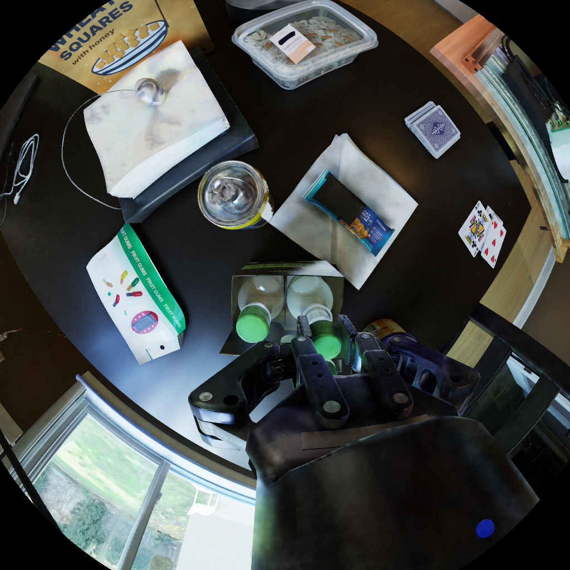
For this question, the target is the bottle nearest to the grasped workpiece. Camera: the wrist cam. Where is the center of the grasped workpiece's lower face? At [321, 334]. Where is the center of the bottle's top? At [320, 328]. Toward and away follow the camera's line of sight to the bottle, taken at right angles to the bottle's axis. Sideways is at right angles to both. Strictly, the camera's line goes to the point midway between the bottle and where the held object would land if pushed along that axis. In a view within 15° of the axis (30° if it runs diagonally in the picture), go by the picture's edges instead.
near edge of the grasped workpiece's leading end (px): [316, 320]
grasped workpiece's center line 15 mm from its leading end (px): [324, 346]
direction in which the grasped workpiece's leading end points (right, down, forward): [-0.01, -0.39, 0.92]
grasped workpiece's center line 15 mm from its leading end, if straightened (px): [324, 343]
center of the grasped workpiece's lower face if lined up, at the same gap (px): [320, 330]
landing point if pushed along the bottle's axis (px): [320, 332]
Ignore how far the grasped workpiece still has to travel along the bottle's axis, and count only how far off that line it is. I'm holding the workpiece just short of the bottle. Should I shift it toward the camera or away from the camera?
I should shift it toward the camera.
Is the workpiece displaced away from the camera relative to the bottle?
Yes
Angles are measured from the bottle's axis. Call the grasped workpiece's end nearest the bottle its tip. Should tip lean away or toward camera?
away
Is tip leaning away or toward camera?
toward
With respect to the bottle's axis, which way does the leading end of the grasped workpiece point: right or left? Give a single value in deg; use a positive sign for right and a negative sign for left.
+3
